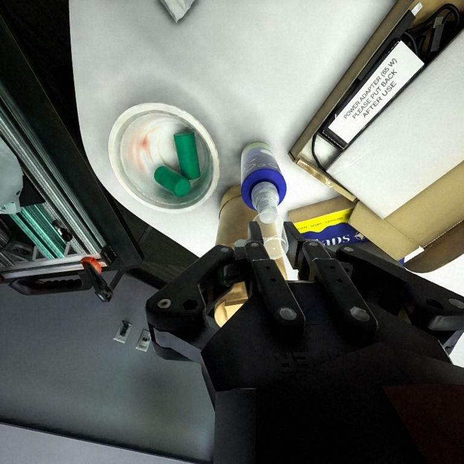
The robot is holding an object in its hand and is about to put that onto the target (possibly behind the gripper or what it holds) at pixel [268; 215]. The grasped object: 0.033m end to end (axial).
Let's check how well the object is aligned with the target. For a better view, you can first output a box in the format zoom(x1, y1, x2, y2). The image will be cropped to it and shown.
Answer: zoom(210, 170, 310, 270)
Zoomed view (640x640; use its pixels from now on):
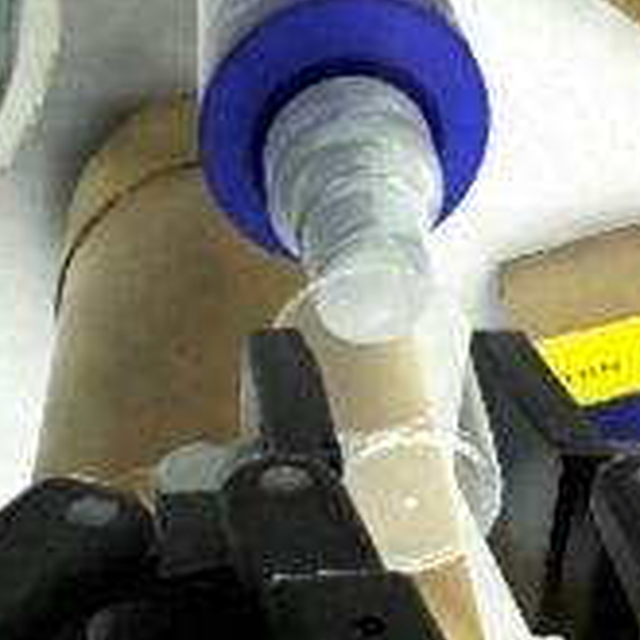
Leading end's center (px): x=365, y=354
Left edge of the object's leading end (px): x=264, y=376
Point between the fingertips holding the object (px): x=379, y=398
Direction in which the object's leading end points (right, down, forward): [-0.01, -0.54, 0.84]
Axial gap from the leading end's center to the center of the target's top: 14.0 mm
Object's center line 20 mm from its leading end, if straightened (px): x=381, y=444
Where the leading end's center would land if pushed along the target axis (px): x=356, y=300

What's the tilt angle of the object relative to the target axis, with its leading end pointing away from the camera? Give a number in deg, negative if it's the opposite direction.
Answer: 1

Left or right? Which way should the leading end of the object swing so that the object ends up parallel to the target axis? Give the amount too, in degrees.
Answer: 3° right

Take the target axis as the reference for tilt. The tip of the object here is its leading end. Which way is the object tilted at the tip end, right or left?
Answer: Left
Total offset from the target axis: 2.7 mm
